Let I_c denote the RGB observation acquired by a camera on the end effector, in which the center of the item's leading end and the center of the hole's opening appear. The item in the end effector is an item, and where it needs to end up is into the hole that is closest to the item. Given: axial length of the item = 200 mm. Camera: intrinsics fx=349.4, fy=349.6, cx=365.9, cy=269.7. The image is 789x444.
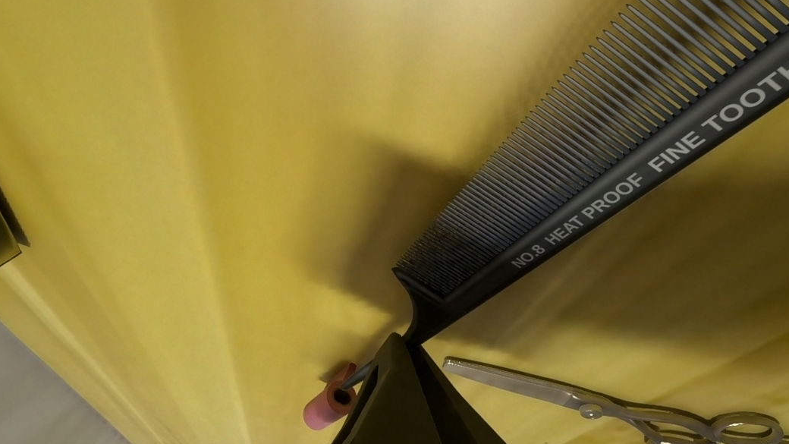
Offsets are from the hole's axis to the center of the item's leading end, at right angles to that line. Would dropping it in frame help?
Yes
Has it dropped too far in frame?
No
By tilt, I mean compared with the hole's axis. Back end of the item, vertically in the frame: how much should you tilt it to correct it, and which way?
4°, up
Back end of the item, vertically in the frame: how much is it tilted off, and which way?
4°, down
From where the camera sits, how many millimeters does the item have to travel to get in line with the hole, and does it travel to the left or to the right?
2 mm, to the right
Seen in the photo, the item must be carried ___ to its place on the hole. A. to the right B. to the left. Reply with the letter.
A
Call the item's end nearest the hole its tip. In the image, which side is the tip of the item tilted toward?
Right
